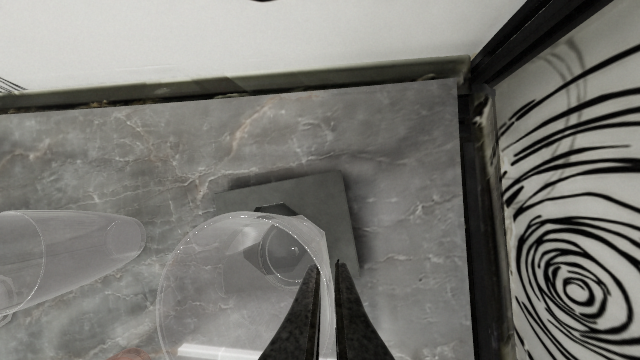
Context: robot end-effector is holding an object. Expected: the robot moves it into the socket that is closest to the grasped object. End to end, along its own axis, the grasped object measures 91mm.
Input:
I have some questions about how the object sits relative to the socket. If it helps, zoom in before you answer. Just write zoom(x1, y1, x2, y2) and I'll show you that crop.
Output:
zoom(200, 140, 390, 330)
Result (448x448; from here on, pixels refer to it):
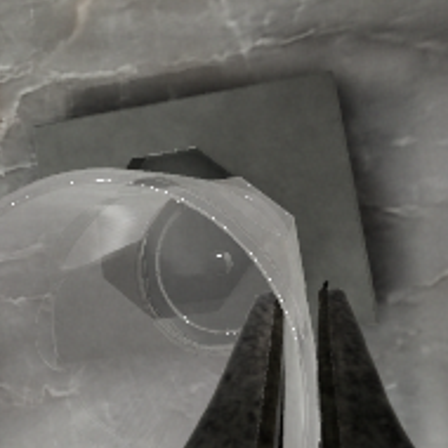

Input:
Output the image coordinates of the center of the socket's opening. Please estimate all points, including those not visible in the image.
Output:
(174, 232)

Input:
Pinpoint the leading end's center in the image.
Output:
(221, 261)

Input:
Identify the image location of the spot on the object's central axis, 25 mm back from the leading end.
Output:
(201, 282)

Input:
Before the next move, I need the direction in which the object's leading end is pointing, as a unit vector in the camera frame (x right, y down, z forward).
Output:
[0.12, 0.10, 0.99]

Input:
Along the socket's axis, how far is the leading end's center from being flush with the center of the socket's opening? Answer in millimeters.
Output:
1 mm

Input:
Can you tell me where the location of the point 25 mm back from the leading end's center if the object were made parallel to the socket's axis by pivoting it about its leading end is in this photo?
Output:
(202, 282)

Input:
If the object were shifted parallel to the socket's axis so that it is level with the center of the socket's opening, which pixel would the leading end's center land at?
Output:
(222, 260)

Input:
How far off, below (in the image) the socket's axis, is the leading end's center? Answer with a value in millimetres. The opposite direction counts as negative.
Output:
10

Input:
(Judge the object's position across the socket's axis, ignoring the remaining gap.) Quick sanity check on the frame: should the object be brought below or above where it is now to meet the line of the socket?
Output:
Above

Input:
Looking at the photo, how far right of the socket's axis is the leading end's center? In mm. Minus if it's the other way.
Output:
20

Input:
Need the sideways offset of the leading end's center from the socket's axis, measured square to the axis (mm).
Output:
22

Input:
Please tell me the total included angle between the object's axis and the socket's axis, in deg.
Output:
0
